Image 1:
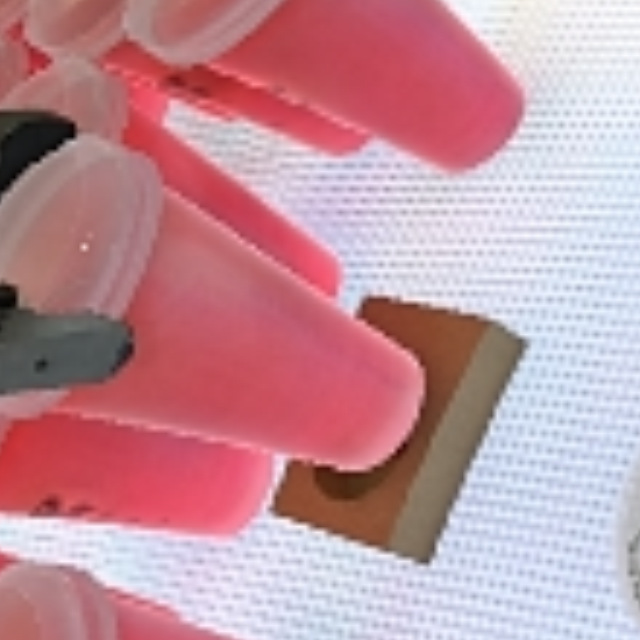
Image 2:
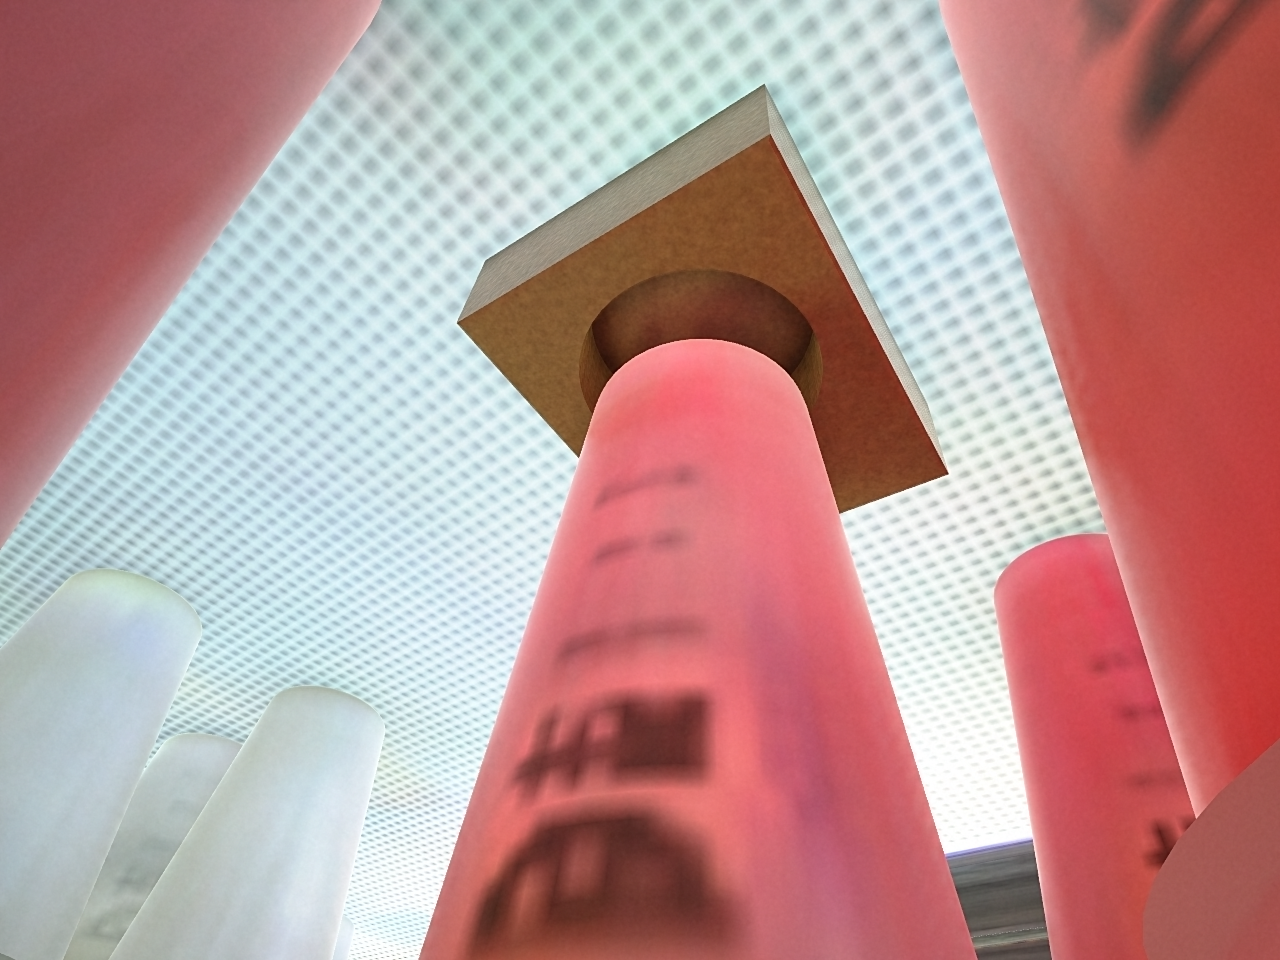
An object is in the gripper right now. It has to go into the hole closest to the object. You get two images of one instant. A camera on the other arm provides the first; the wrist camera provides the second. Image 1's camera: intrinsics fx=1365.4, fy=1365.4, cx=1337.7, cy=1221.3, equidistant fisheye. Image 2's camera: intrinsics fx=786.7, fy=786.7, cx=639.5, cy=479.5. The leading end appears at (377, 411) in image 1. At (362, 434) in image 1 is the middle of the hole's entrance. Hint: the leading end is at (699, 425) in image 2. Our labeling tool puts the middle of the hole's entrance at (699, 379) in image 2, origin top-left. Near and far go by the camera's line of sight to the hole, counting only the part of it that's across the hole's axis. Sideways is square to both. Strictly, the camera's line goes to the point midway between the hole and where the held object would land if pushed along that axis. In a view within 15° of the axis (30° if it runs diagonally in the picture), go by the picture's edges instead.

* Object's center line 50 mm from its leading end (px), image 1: (299, 377)
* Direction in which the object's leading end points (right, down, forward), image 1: [0.04, -0.20, 0.98]
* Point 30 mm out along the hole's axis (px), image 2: (695, 461)
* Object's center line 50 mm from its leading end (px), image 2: (698, 577)
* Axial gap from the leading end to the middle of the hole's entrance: 2.9 mm
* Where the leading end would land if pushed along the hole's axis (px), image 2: (700, 418)
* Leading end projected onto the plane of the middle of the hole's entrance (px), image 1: (381, 413)
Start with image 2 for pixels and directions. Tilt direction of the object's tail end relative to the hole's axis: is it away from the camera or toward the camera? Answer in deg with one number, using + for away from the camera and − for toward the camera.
-1
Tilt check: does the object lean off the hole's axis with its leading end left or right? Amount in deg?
Left, 1°
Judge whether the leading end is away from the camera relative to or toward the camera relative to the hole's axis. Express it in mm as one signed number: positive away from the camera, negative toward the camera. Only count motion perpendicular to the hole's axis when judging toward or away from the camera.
+12.0
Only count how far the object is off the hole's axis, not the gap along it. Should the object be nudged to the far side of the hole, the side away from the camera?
No
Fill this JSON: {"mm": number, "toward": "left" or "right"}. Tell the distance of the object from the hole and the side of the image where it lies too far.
{"mm": 0.6, "toward": "right"}
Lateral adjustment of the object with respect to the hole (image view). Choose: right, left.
Left
